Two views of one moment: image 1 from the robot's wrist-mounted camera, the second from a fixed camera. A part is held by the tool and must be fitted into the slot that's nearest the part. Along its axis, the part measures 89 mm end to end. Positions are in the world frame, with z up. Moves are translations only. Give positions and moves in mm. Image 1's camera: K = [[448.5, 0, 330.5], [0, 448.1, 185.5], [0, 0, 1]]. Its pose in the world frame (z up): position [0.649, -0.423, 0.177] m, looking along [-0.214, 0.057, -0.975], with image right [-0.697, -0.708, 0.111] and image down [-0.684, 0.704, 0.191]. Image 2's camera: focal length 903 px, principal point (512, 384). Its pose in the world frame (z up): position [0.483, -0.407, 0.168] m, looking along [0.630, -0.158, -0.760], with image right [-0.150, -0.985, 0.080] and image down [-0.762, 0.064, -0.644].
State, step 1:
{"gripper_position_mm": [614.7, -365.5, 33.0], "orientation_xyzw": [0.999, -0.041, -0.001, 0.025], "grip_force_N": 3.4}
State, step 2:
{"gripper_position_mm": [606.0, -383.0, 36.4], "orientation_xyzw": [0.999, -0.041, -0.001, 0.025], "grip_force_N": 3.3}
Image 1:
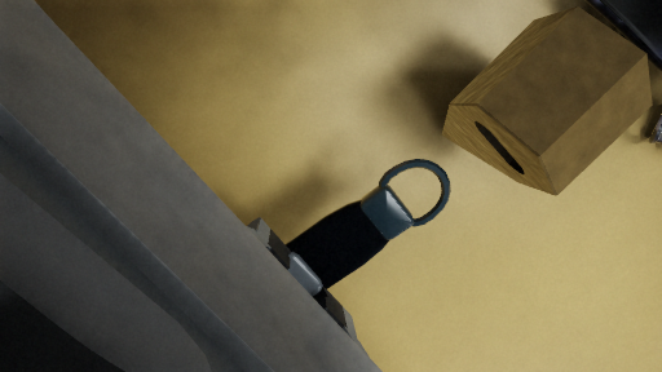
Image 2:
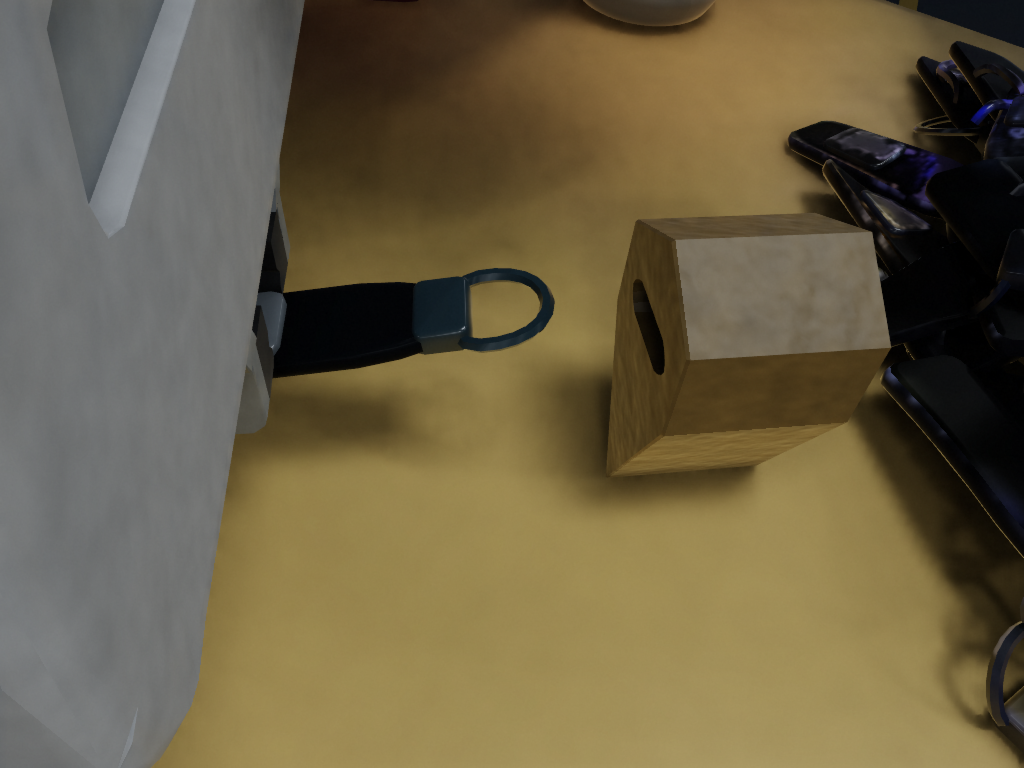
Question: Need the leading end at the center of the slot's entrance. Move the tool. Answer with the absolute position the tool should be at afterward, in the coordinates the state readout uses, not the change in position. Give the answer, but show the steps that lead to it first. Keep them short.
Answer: Now at [606.0, -383.0, 36.4]
Move by [-7.0, -16.5, -0.6]
x: 606.0 - 7.0 = 599.0
y: -383.0 - 16.5 = -399.5
z: 36.4 - 0.6 = 35.8
So: [599.0, -399.5, 35.8]

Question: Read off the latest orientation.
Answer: [0.999, -0.041, -0.001, 0.025]
